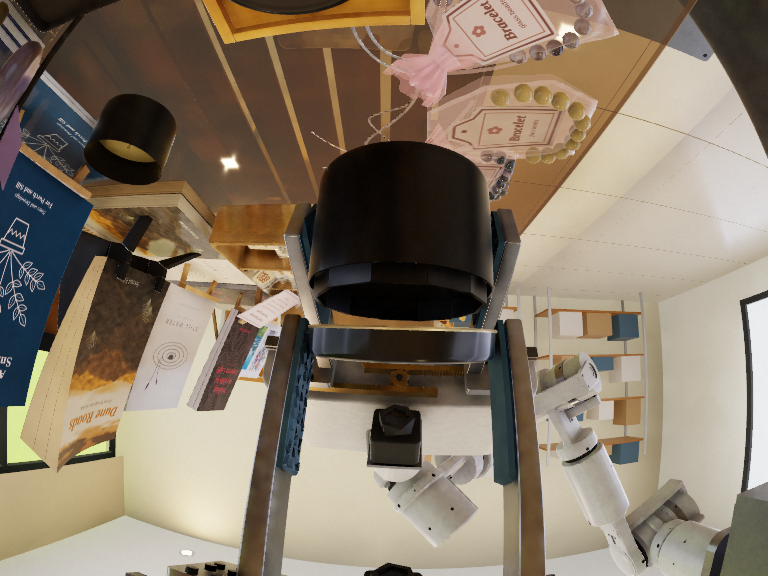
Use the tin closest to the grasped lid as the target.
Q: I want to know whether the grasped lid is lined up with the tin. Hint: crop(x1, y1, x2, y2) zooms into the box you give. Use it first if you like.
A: crop(200, 140, 540, 480)
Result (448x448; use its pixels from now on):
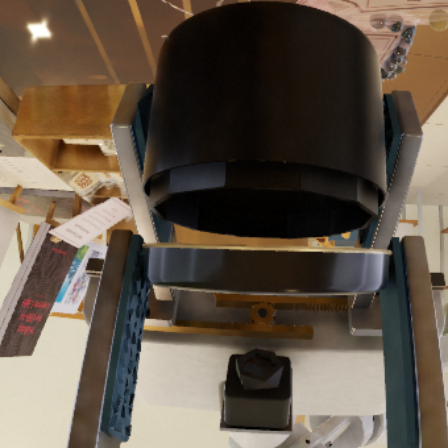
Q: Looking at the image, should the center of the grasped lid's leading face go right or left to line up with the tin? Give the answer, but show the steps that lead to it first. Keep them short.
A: Leading end at (267, 249), tin at (263, 218)
Gap along the axis ≈ 6.8 mm
Pushed straight on, it lands at (268, 224)
Its miss has a component of 5.4 px right
Scale that way ≈ 3.74 px/mm
Offset = 5.4 / 3.74 = 1.4 mm
Final answer: left
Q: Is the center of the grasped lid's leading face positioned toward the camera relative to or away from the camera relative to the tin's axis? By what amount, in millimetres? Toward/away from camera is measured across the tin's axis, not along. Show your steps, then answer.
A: Leading end at (267, 249), tin at (263, 218)
Gap along the axis ≈ 6.8 mm
Pushed straight on, it lands at (268, 224)
Its miss has a component of 5.9 px away from the camera
Scale that way ≈ 0.79 px/mm
Offset = 5.9 / 0.79 = 7.5 mm
Final answer: 7.5 mm away
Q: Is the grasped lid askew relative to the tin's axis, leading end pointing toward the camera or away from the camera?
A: toward
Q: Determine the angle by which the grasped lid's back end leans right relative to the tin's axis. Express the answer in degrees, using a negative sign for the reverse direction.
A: 1
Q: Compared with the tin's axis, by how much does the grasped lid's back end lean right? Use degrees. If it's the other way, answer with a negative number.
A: 1
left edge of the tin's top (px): (151, 213)
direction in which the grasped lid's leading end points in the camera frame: [0.03, -0.99, 0.13]
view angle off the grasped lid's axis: 89 degrees
